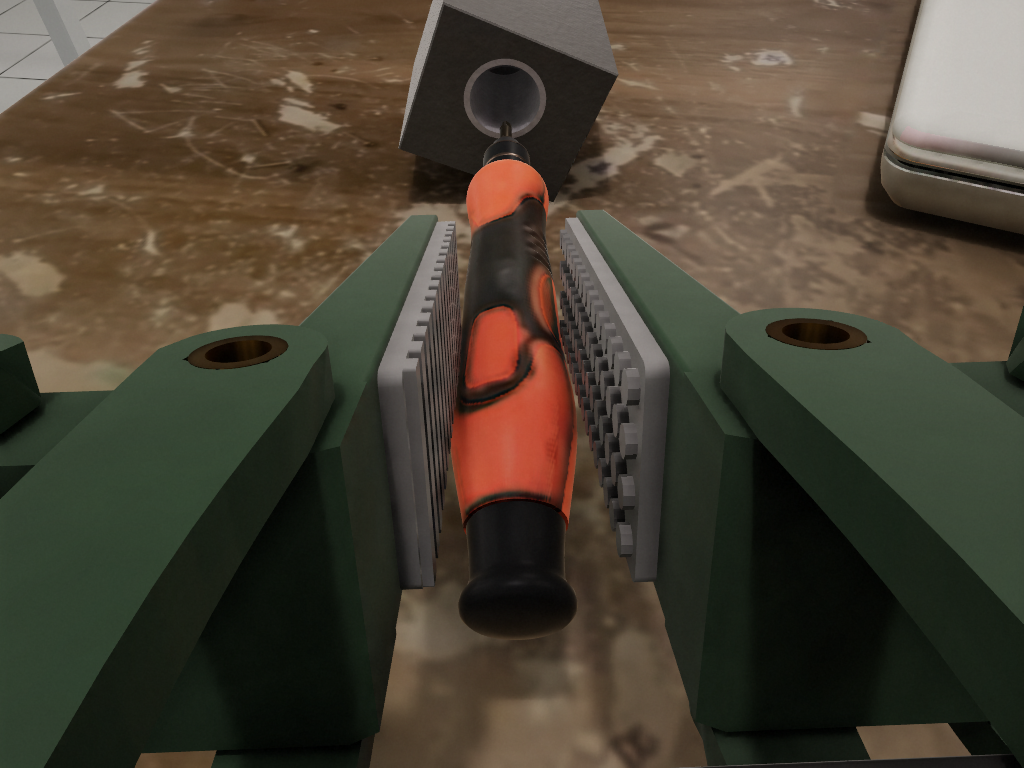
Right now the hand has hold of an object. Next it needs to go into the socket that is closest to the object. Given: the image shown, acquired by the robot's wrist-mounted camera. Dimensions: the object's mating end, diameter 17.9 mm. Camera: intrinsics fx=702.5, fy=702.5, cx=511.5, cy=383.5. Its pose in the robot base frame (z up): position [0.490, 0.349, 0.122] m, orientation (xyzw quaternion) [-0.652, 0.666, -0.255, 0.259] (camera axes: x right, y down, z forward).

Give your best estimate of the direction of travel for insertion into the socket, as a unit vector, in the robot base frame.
[1.00, 0.00, 0.00]
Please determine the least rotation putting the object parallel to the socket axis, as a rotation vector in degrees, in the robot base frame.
[0, 1, 0]
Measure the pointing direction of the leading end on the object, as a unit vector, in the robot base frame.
[1.00, 0.00, 0.02]
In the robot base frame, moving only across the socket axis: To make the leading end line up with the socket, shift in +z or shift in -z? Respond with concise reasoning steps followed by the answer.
Move right ≈ 0.0 mm, along [0.00, -1.00, 0.00]
Move away from the camera ≈ 4.2 mm, along [0.00, 0.00, -1.00]
z: 0.0 × 0.0 + 4.2 × -1.0 = -4.2 mm
Final answer: -z
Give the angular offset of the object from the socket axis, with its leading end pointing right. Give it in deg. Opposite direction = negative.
0
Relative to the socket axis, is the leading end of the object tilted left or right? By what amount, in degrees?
0 degrees
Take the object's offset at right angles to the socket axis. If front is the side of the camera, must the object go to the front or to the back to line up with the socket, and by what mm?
To the back, 4.2 mm.
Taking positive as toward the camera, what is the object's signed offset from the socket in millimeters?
+4.2 mm
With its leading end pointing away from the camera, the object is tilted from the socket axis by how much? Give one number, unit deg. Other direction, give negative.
-1
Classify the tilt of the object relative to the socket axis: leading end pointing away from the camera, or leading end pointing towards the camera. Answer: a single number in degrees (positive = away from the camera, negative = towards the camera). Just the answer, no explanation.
-1
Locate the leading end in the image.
(505, 122)
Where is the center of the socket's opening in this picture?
(504, 100)
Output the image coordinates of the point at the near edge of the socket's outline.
(504, 64)
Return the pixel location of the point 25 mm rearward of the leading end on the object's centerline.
(506, 177)
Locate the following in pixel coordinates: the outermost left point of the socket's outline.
(469, 101)
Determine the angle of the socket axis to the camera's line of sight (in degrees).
25
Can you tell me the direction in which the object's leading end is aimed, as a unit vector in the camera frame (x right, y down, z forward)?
[-0.02, -0.75, 0.66]
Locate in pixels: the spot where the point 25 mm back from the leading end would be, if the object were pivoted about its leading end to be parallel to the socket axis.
(506, 175)
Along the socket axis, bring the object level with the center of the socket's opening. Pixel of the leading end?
(504, 85)
